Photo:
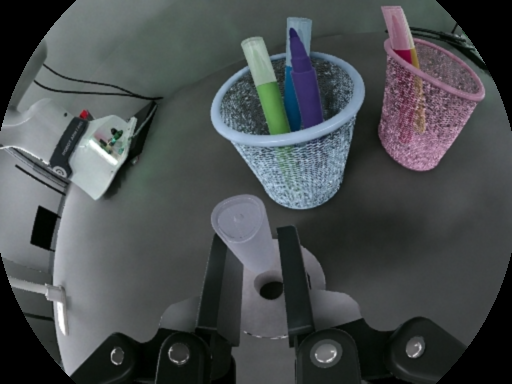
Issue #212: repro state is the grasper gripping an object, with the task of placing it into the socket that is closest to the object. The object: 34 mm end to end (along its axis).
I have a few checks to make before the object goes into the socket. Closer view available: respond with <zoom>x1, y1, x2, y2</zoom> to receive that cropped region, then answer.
<zoom>190, 170, 350, 330</zoom>
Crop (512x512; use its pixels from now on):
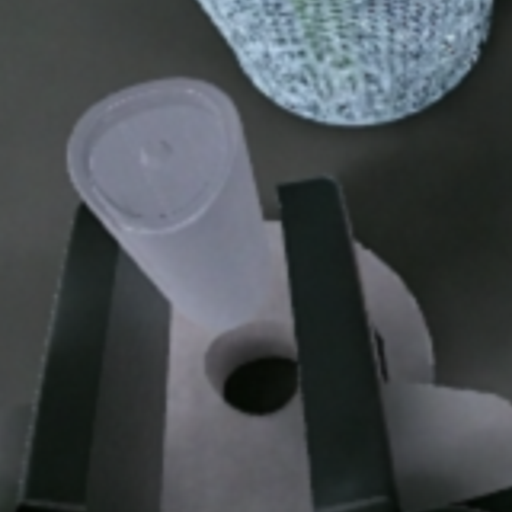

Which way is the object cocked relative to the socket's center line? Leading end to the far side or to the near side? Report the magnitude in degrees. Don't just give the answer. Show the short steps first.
Leading end at (217,275)
30 mm back along its center line: (163,170)
If it were straight, that would be at (165,132)
The difference has a component of 33.8 px to the near side
At about 8.1 px/mm, that's 33.8 / 8.1 = 4.2 mm
Its tail end leans asin(4.2 / 30) = 8° that way, so its leading end points to the far side
Answer: Far side, 8°

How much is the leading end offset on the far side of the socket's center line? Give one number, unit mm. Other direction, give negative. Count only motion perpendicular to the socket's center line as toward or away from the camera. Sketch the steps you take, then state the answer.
Leading end at (217,275), socket at (256,365)
Gap along the axis ≈ 27.4 mm
Pushed straight in, it lands at (243,343)
Its miss has a component of 25.2 px to the far side
Scale that way ≈ 5.28 px/mm
Offset = 25.2 / 5.28 = 4.8 mm
Answer: 4.8

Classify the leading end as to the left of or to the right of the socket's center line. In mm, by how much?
Left, 0.6 mm
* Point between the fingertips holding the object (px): (205,239)
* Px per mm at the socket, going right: 5.9
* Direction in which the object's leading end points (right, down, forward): [0.17, 0.62, 0.77]
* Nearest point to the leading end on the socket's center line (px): (233,303)
